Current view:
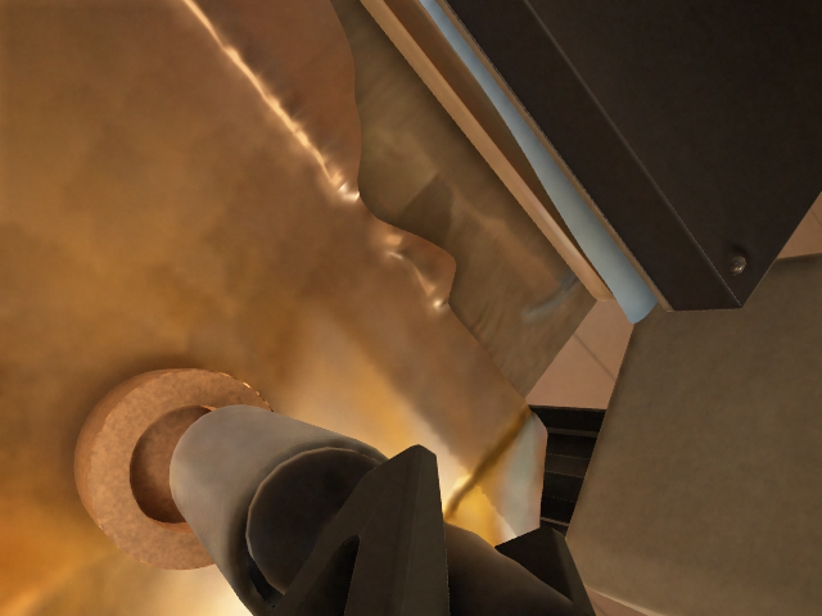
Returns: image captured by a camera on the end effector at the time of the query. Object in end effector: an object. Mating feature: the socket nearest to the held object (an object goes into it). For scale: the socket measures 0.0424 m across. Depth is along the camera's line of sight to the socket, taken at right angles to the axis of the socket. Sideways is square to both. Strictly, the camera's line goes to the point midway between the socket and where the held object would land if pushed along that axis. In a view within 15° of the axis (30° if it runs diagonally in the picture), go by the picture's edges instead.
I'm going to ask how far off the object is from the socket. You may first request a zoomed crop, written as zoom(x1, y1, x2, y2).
zoom(110, 240, 470, 600)
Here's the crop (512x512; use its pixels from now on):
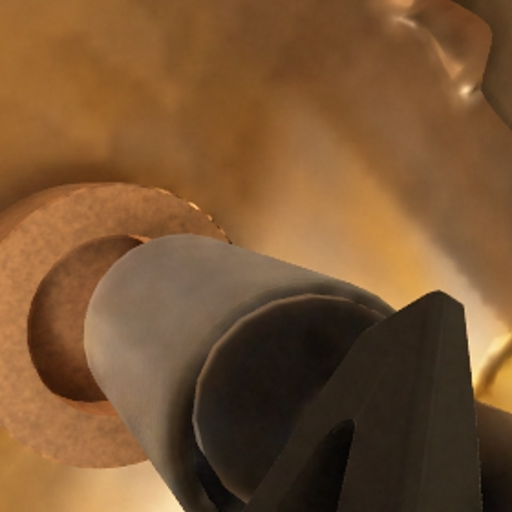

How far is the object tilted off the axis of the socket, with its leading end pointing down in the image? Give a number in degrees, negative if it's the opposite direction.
-5

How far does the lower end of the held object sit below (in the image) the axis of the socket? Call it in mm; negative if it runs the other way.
-4.4

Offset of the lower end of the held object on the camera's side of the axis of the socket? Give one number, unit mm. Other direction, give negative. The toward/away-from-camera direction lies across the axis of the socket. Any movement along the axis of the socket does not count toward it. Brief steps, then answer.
Leading end at (178, 326), socket at (119, 324)
Gap along the axis ≈ 24.7 mm
Pushed straight in, it lands at (148, 315)
Its miss has a component of 22.6 px farther from the camera
Scale that way ≈ 4.07 px/mm
Offset = 22.6 / 4.07 = 5.6 mm
Answer: -5.6

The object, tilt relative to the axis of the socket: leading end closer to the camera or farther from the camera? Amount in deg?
Farther, 3°
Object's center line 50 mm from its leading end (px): (235, 372)
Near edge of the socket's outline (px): (34, 291)
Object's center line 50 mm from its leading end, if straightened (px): (259, 356)
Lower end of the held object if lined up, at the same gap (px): (147, 336)
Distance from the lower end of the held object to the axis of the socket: 7.1 mm
